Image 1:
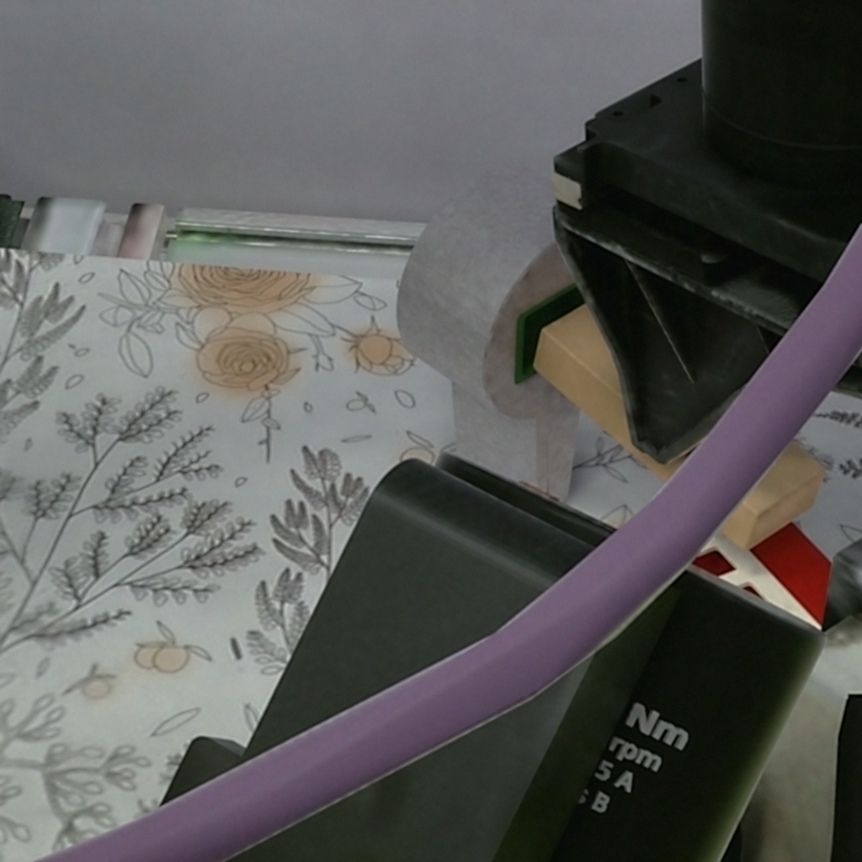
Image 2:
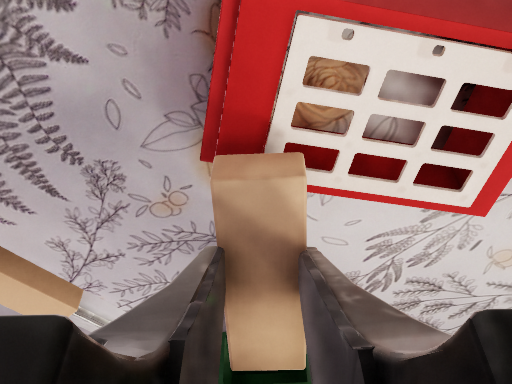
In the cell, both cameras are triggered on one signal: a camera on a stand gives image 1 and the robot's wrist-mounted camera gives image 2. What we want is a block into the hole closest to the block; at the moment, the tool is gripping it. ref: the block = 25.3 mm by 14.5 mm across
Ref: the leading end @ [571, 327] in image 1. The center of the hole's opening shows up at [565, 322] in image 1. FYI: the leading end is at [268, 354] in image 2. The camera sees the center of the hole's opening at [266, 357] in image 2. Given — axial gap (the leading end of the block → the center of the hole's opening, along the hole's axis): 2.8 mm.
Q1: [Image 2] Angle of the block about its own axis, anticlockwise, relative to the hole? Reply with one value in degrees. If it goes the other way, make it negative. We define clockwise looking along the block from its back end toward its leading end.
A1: -0.8
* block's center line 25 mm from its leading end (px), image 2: [265, 301]
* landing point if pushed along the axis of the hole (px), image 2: [268, 358]
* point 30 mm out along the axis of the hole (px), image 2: [262, 306]
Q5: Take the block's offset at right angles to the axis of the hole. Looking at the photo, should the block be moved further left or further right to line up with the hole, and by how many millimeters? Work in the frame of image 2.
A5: Further left, 0.7 mm
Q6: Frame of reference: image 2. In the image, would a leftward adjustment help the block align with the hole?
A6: Yes
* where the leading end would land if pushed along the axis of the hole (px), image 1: [563, 322]
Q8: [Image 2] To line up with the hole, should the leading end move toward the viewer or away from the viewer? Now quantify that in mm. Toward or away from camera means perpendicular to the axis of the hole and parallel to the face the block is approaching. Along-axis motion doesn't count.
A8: 0.4 mm away
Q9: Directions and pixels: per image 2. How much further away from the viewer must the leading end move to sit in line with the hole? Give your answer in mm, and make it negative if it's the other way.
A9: 0.4
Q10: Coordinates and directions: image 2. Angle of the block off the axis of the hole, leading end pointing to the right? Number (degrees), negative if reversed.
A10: -1.1
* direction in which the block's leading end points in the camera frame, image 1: [-0.67, -0.60, 0.44]
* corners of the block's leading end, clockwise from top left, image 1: [540, 327], [611, 286], [601, 327], [530, 368]
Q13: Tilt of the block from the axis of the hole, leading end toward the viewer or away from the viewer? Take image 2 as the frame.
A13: toward
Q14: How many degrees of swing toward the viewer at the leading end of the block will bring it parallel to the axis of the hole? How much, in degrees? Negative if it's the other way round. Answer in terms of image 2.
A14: -9.3
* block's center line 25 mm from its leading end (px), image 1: [640, 386]
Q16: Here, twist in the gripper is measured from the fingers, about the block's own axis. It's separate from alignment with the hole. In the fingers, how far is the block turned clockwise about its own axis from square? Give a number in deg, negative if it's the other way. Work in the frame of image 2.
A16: 1.2
